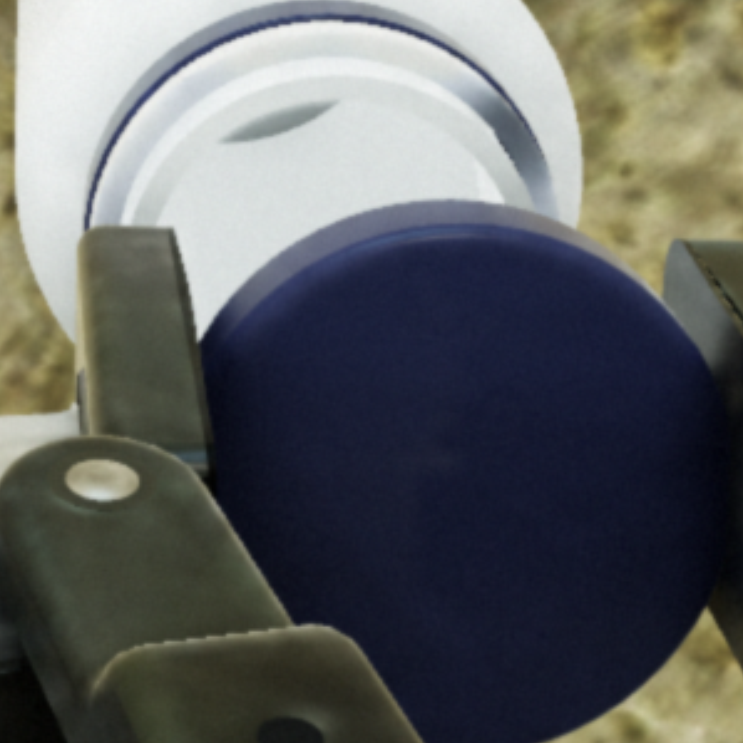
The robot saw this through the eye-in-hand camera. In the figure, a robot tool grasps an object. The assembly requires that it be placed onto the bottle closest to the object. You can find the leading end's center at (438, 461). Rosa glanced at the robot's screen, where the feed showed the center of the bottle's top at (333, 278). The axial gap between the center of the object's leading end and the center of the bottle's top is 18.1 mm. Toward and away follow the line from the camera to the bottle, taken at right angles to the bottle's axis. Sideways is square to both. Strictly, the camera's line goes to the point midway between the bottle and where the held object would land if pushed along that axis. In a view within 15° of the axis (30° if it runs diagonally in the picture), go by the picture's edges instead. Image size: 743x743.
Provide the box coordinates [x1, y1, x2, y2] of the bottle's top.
[121, 74, 545, 475]
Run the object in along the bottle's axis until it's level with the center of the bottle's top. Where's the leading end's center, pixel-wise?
(396, 353)
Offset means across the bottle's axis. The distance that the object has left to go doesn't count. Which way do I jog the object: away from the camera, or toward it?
toward
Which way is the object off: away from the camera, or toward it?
away
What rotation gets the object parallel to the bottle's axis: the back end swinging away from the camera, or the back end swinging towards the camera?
away
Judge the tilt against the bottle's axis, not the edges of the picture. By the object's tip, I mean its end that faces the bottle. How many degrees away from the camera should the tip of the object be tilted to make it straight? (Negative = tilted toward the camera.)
-2°
